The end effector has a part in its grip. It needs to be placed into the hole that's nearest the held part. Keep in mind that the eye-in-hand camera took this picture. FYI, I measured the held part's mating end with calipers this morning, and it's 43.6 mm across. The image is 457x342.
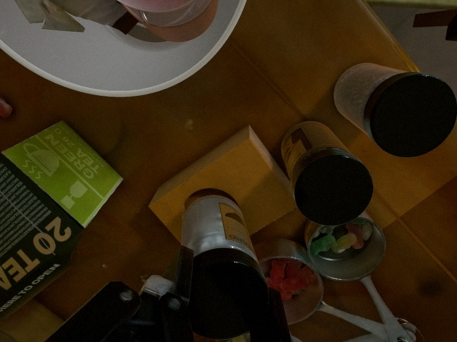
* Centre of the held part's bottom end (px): (212, 222)
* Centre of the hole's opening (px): (211, 215)
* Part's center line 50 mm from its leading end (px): (217, 259)
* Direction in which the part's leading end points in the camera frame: [-0.10, -0.29, 0.95]
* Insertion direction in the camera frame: [0.04, -0.35, 0.93]
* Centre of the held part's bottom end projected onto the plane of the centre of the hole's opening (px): (214, 212)
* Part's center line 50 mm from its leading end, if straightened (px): (205, 264)
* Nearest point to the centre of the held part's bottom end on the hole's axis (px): (209, 225)
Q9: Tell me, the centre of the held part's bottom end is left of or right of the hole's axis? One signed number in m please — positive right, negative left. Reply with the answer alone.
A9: +0.0023
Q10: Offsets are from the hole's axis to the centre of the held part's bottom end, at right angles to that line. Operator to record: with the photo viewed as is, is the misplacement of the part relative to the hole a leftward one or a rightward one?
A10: Rightward
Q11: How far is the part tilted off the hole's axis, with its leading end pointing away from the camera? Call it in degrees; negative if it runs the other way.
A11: +5
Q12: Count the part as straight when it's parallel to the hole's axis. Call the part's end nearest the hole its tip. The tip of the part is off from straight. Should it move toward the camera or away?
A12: toward
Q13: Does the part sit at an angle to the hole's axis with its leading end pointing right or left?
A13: Left
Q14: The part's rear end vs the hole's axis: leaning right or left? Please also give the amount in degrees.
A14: Right, 7 degrees
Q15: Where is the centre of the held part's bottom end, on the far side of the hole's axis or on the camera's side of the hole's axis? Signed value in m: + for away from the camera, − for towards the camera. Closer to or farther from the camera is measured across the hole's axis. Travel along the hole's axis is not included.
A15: -0.0026
